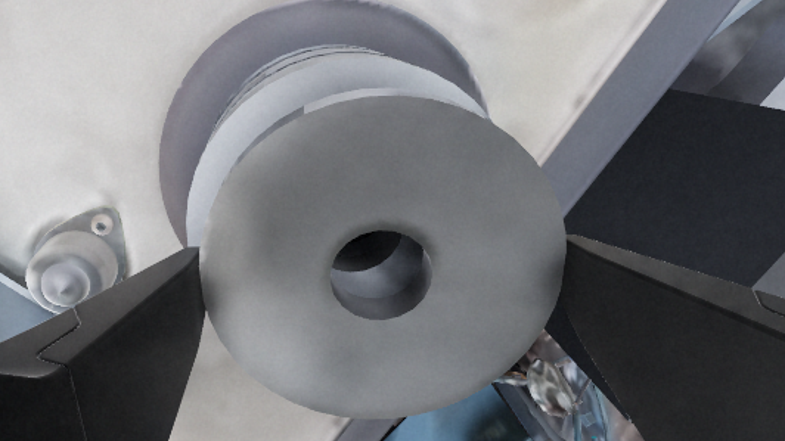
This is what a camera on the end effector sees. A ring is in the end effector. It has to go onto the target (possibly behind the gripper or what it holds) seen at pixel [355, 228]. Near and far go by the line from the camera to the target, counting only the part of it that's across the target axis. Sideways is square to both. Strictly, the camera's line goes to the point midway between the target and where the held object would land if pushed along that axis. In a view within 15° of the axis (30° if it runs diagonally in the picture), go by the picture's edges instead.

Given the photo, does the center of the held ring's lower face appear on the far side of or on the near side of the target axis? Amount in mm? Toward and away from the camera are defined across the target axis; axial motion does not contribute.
far side, 6 mm
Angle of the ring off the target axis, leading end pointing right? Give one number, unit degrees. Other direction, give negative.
5
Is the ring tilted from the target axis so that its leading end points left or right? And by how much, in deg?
right, 5°
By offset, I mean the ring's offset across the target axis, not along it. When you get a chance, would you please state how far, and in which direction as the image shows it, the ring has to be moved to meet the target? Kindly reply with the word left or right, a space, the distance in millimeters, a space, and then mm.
left 1 mm
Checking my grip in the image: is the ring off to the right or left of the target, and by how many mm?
Right, 1 mm
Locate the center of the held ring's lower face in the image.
(375, 257)
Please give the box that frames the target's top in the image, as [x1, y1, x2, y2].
[186, 57, 515, 367]
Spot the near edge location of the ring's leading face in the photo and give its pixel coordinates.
(303, 105)
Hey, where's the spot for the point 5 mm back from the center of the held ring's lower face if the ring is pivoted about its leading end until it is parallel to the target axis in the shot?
(380, 268)
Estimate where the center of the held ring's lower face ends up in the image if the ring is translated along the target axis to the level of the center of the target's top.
(371, 249)
